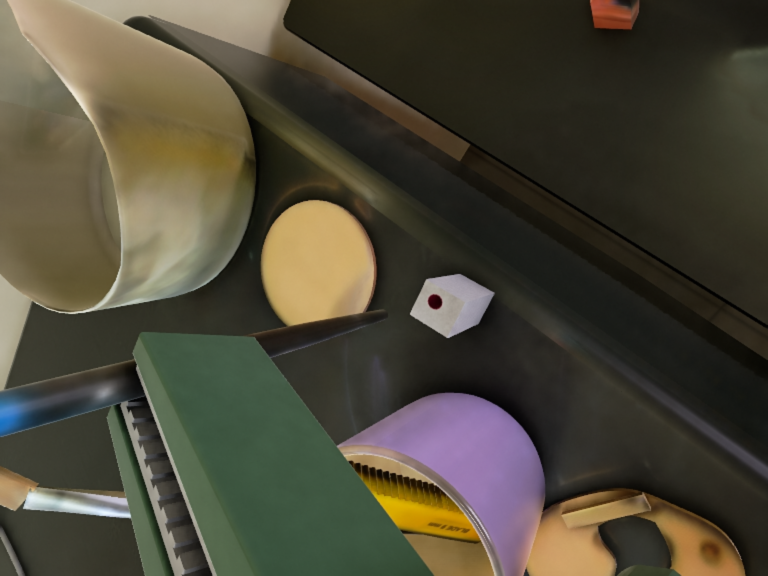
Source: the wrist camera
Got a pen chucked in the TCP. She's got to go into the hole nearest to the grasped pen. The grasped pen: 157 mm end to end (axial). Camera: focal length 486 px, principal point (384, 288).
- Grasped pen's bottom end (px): (384, 314)
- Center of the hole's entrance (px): (435, 301)
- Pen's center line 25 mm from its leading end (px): (348, 323)
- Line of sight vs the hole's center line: 23.0°
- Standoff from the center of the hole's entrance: 33.6 mm
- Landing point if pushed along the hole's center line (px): (421, 304)
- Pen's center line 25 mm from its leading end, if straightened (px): (347, 323)
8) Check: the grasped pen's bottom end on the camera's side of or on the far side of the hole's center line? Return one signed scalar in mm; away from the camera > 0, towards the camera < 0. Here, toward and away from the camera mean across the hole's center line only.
+6.4
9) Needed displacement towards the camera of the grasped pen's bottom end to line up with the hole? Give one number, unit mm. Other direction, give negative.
+6.4
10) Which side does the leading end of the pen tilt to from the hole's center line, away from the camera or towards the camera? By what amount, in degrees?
0.4° away
